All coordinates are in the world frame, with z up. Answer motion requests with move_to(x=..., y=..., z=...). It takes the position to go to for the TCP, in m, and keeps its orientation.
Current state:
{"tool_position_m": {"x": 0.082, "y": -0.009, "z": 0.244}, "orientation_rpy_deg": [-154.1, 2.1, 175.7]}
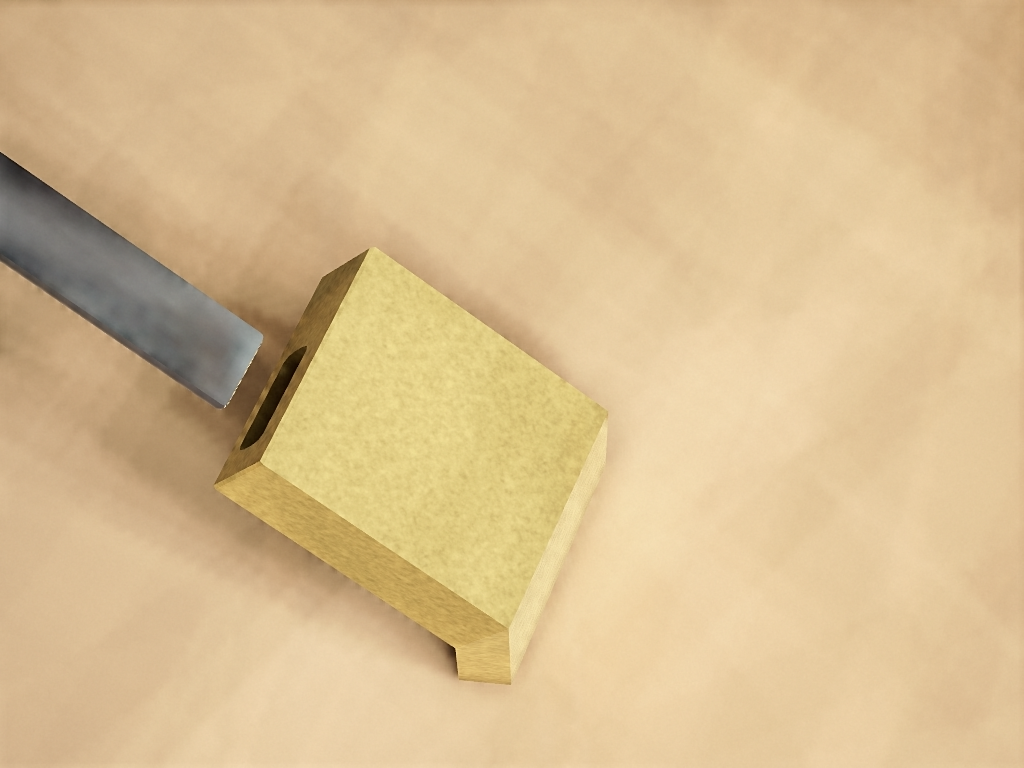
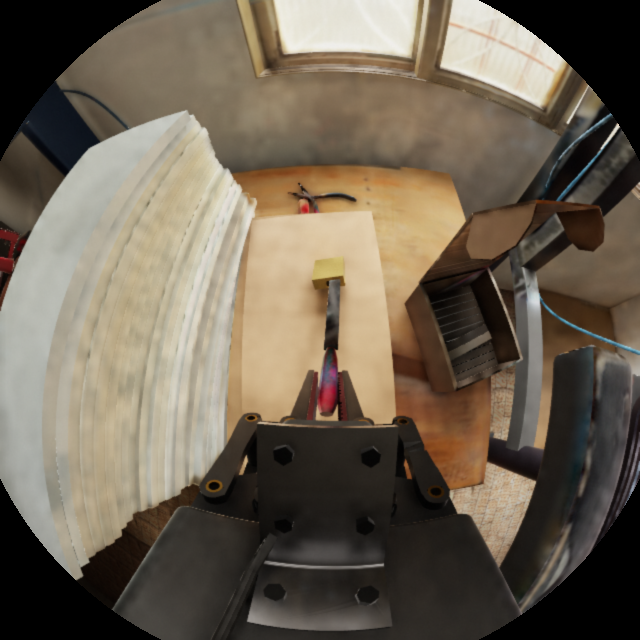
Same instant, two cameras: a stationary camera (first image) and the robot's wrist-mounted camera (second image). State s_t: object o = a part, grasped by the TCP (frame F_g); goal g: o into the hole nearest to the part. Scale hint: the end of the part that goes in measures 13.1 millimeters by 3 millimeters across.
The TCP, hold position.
move_to(x=0.082, y=-0.009, z=0.244)
